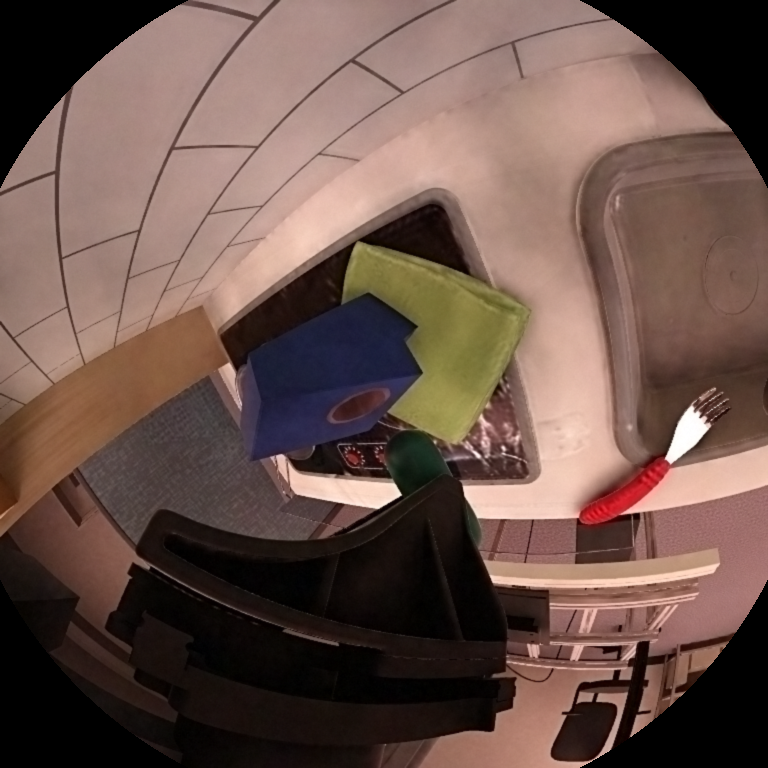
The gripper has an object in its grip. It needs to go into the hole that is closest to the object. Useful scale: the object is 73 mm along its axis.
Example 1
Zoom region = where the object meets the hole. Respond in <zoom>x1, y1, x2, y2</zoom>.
<zoom>300, 370, 450, 520</zoom>
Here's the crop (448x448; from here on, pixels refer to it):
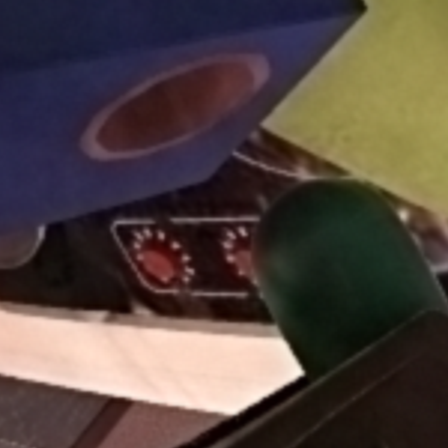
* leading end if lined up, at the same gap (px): (220, 202)
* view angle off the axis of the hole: 70 degrees
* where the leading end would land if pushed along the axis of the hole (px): (249, 103)
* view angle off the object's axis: 81 degrees
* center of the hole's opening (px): (176, 109)
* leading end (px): (292, 187)
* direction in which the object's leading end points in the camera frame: [-0.46, -0.83, 0.32]
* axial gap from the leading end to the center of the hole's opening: 16.5 mm
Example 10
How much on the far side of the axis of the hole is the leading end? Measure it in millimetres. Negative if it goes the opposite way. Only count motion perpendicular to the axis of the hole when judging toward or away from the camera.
13.4
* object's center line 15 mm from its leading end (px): (335, 266)
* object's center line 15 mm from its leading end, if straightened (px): (332, 268)
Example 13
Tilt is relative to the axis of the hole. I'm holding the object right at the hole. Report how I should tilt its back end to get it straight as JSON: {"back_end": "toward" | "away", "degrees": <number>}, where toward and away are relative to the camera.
{"back_end": "toward", "degrees": 3}
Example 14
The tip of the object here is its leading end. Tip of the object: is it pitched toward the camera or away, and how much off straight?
Toward, 3°
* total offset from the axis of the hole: 17.5 mm
